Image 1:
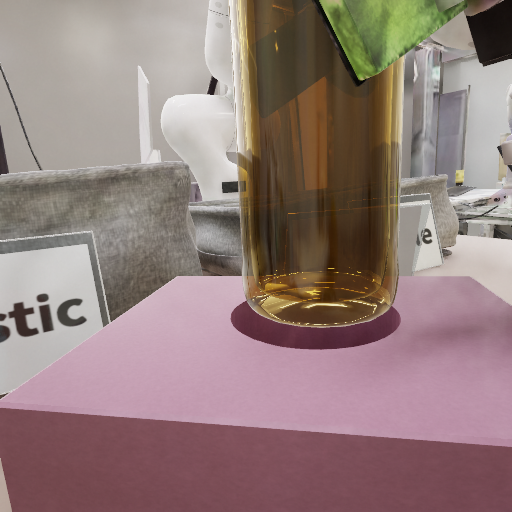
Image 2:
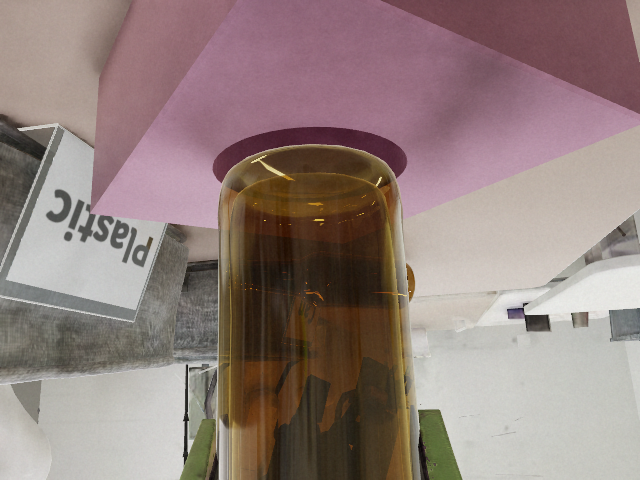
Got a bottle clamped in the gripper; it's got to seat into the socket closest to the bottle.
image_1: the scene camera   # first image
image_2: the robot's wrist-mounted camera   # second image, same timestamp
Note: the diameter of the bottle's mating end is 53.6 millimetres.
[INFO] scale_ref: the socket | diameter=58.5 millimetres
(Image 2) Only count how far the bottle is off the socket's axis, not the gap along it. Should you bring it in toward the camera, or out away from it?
Out away from it
